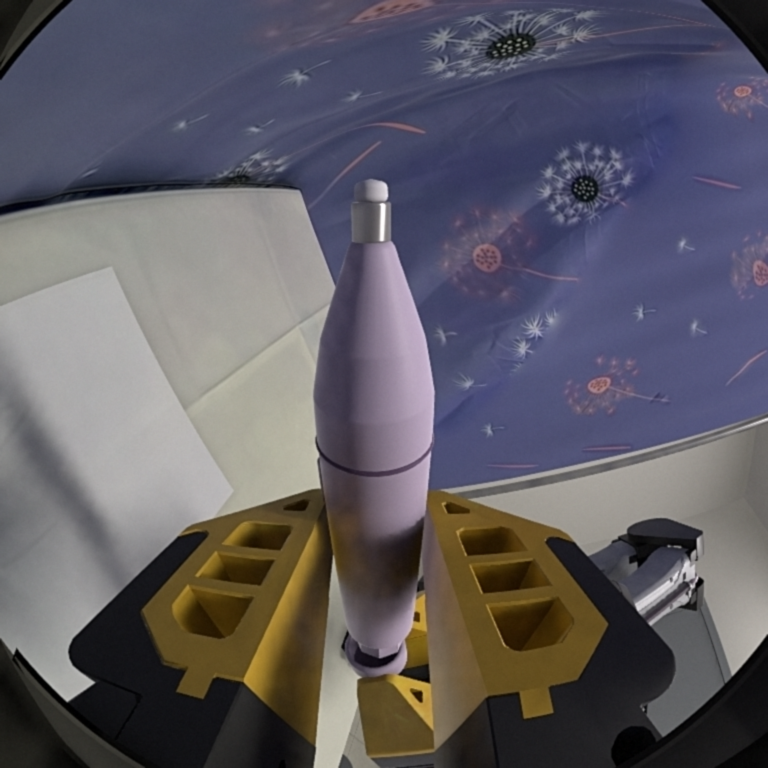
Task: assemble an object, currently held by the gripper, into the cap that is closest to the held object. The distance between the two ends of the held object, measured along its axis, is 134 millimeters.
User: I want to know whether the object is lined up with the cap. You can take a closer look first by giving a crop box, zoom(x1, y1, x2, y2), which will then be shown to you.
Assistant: zoom(280, 550, 450, 720)
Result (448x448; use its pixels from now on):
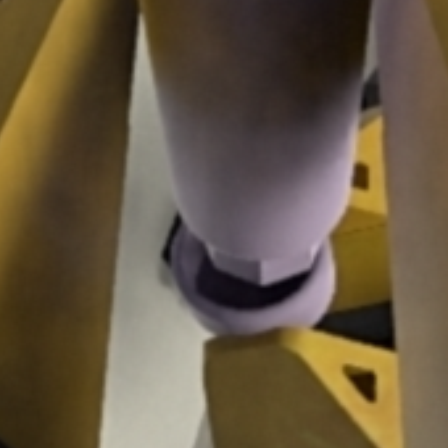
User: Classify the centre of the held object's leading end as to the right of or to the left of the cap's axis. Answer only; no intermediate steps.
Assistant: Right
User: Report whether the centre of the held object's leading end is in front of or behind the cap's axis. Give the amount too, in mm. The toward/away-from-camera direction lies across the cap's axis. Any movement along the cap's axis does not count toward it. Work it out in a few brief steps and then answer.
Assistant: Leading end at (263, 229), cap at (248, 250)
Gap along the axis ≈ 1.8 mm
Pushed straight in, it lands at (264, 234)
Its miss has a component of 11.5 px away from the viewer
Scale that way ≈ 6.37 px/mm
Offset = 11.5 / 6.37 = 1.8 mm
Answer: Behind, 1.8 mm
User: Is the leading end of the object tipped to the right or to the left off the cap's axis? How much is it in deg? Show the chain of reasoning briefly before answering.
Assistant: Leading end at (263, 229)
50 mm back along its center line: (257, 25)
If it were straight, that would be at (204, 16)
The difference has a component of 48.0 px to the right
At about 10.33 px/mm, that's 48.0 / 10.33 = 4.6 mm
Its tail end leans asin(4.6 / 50) = 5° that way, so its leading end points to the left
Answer: Left, 5°
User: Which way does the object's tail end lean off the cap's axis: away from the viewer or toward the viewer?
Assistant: Toward
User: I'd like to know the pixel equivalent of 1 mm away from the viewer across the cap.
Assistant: 6.4
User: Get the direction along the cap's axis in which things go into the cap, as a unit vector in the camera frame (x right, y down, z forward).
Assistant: [0.11, 0.88, 0.46]
